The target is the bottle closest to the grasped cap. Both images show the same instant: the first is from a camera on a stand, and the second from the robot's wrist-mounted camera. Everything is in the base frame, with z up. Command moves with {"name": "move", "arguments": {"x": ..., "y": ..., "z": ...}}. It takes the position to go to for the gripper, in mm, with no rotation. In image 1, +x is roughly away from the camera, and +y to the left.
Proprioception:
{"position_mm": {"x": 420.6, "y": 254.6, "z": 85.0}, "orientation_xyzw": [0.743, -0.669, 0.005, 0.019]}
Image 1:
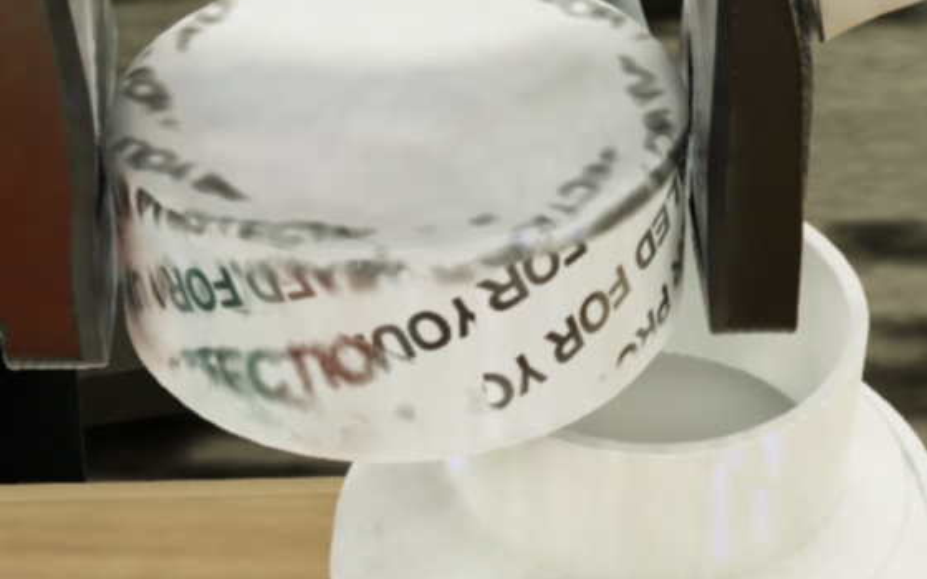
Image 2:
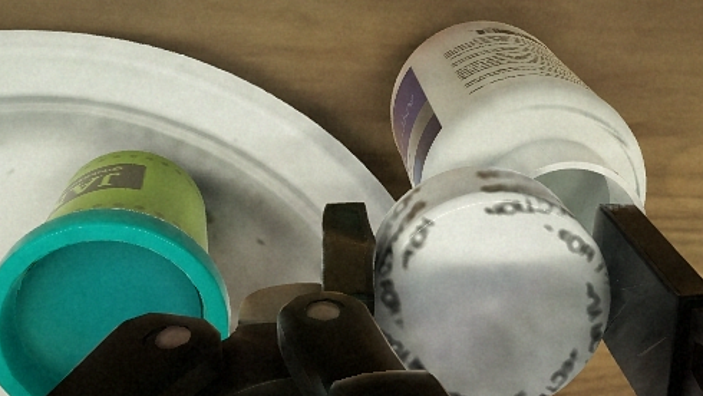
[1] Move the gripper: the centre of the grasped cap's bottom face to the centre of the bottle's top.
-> {"name": "move", "arguments": {"x": 425.3, "y": 237.6, "z": 81.9}}
